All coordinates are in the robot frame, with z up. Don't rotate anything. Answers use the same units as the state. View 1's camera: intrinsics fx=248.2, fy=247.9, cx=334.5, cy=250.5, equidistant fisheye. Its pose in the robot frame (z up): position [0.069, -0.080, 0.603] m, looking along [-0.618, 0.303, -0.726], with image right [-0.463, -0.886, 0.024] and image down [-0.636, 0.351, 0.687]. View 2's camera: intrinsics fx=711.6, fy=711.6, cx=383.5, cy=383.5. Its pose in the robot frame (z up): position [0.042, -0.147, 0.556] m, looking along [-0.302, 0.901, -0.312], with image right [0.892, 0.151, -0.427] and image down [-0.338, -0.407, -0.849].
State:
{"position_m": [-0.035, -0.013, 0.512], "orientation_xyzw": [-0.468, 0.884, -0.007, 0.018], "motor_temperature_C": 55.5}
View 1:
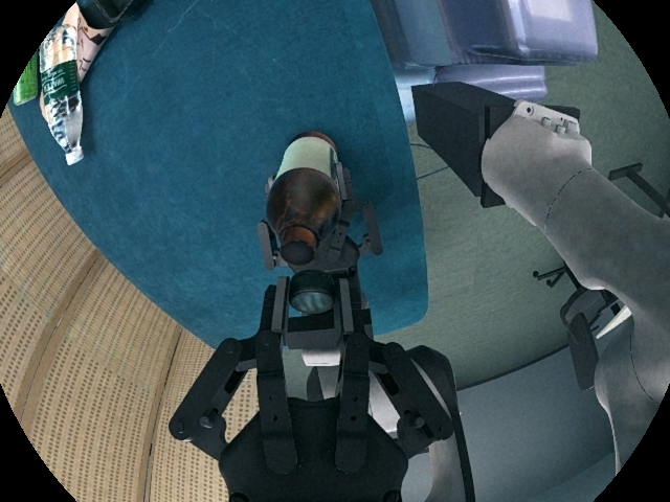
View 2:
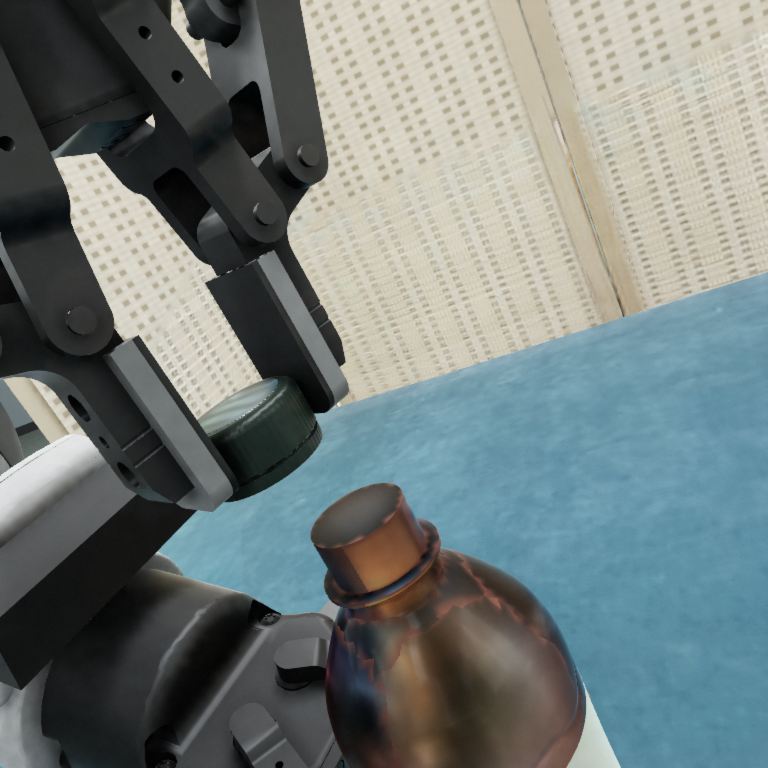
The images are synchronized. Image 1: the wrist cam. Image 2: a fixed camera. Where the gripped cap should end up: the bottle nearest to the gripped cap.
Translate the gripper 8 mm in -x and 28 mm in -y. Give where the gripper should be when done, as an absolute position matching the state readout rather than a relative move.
[-0.043, -0.041, 0.512]
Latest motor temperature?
55.5 C
